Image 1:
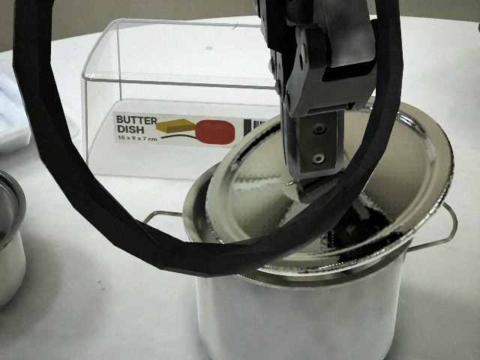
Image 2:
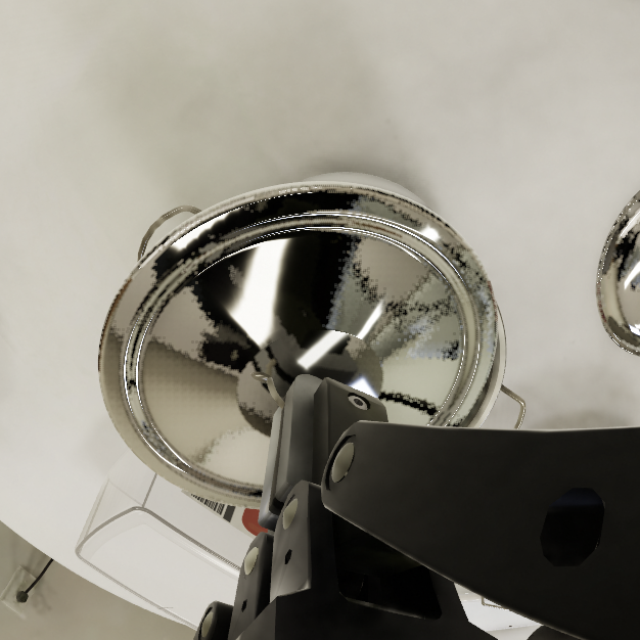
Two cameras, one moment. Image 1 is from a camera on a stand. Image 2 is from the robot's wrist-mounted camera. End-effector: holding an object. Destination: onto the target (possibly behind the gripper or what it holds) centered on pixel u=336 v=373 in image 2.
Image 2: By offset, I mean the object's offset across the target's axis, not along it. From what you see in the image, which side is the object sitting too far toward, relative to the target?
The left
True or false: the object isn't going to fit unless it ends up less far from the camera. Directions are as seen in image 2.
False
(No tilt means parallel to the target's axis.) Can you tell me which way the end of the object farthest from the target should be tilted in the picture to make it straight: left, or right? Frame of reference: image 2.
Left
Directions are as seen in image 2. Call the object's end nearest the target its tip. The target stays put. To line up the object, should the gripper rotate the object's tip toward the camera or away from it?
Rotate the tip 3° away from the camera.
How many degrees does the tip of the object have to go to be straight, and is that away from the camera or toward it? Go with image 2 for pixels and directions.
3°, away from the camera
